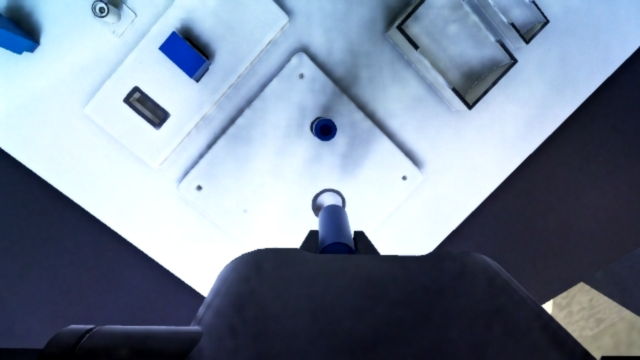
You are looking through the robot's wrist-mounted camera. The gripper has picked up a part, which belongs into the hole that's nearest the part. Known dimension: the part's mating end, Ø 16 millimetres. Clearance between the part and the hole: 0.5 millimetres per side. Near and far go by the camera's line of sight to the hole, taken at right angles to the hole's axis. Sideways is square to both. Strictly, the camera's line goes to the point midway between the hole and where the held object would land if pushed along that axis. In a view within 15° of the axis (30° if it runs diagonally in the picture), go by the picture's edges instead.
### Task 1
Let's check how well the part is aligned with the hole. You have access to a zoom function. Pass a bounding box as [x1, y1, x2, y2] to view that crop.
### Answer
[270, 160, 390, 280]
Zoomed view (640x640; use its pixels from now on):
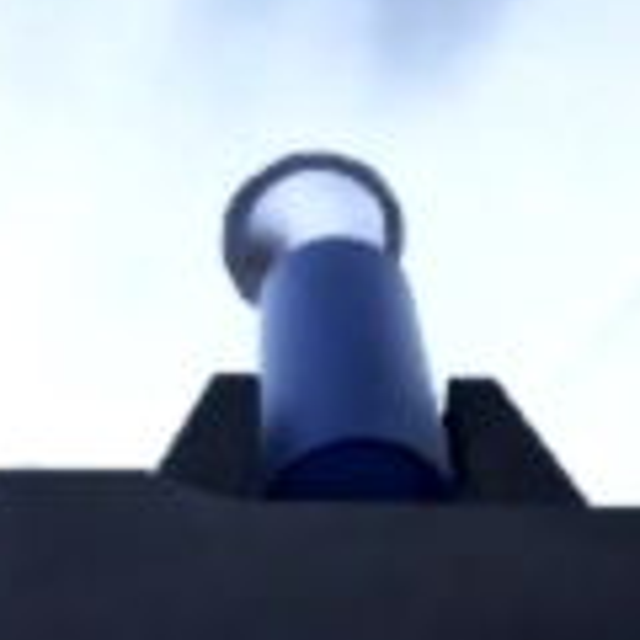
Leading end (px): (336, 309)
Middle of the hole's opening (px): (315, 240)
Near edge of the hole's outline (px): (286, 177)
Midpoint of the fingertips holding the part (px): (333, 419)
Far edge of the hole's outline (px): (343, 302)
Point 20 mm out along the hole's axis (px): (340, 294)
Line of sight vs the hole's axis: 19 deg
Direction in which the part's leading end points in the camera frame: [0.00, -0.25, 0.97]
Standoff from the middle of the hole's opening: 0.033 m
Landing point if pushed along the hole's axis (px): (296, 218)
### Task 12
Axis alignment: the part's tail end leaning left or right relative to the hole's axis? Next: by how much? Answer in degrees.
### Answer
7 deg left
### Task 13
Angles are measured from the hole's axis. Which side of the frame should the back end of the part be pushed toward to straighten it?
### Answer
Right
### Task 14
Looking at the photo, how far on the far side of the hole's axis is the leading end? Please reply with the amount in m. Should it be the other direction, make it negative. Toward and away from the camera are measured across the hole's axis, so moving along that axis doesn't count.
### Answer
-0.003
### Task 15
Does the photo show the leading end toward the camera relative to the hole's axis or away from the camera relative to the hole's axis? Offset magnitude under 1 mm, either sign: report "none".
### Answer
Toward
